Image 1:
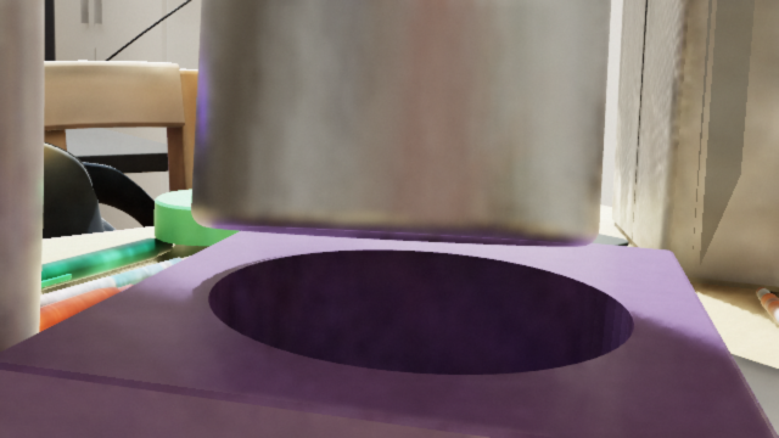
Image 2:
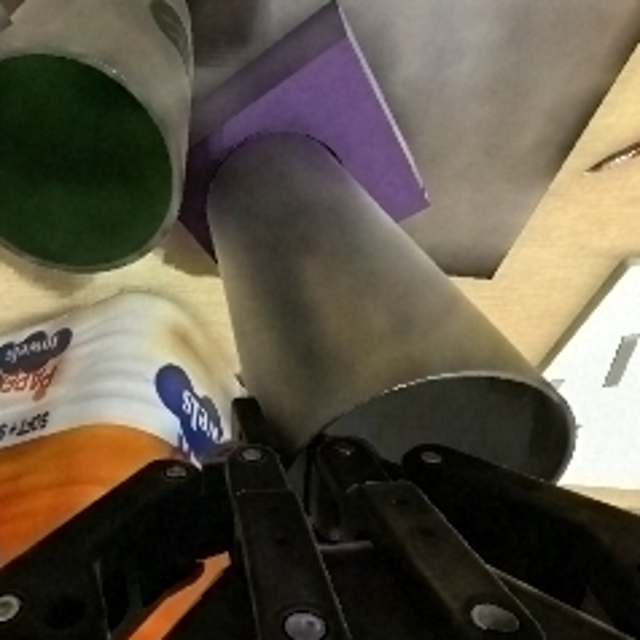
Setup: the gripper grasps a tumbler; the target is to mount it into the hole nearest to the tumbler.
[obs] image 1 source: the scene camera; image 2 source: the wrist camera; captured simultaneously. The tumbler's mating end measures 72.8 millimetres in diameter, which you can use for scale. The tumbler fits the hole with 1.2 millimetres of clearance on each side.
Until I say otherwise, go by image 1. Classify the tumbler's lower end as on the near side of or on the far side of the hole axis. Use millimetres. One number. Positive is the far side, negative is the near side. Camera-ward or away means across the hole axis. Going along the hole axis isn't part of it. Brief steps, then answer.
Image 1: leading end at (393, 237), hole at (419, 297)
Image 2: leading end at (273, 202), hole at (277, 199)
Let g be the gap along the axis, d the offset away from image 1's camera, and s the offset to the right in image 1
s ≈ -5.3 mm
In image 1 it looks 10.5 mm out along the axis: 0.96 g + 0.28 d + 0.01 s = 10.5
In image 2 it looks -1.9 mm across the axis (right is positive): 0.8 d + 0.6 s = -1.9
Solving: g = 10.5 mm, d = 1.6 mm
Answer: +1.6

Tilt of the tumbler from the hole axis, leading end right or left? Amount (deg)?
0°

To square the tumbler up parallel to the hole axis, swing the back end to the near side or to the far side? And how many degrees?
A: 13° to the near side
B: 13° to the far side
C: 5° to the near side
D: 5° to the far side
A
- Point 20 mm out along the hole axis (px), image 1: (426, 188)
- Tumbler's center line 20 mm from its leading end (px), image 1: (399, 128)
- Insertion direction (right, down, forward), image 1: [-0.05, 0.98, 0.19]
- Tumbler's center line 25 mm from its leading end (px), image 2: (283, 222)
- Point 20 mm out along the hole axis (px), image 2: (278, 220)
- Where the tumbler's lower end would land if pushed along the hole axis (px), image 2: (272, 191)
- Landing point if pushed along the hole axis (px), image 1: (390, 293)

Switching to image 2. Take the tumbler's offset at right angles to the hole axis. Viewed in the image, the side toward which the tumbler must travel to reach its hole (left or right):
Right

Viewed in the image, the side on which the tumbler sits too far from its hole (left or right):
Left

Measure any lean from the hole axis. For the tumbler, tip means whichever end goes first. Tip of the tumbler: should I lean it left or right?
Right.

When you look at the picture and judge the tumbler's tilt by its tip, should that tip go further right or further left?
The tip should go further right.
